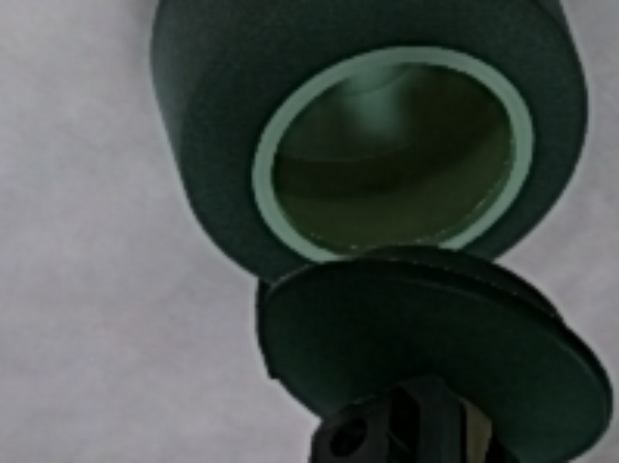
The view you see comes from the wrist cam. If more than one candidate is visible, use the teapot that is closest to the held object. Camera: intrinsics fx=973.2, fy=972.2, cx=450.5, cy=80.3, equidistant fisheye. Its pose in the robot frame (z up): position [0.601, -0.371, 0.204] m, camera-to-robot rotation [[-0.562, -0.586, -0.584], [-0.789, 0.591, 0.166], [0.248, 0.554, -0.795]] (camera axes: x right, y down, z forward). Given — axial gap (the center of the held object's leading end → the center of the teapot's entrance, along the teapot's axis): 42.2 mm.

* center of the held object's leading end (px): [448, 323]
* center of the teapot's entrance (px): [396, 169]
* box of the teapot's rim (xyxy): [271, 63, 516, 259]
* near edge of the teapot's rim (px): [364, 70]
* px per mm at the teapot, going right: 5.0
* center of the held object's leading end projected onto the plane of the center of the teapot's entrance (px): [396, 169]

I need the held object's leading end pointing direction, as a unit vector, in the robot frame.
[-0.19, -0.46, -0.87]

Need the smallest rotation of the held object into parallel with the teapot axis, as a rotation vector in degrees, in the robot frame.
[27, -11, 0]

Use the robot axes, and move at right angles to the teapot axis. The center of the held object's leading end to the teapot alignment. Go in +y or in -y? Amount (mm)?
-y, 0.1 mm

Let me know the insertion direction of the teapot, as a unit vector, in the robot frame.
[0.00, 0.00, -1.00]

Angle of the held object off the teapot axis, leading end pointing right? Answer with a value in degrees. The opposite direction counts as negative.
30

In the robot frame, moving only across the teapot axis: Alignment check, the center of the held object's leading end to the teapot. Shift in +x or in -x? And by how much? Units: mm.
+x, 0.1 mm

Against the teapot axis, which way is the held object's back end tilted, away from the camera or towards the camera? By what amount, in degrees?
away, 1°

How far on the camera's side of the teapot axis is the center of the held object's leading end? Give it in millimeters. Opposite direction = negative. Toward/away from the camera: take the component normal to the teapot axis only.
-0.1

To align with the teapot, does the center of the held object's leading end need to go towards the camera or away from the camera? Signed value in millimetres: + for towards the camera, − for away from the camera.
0.1
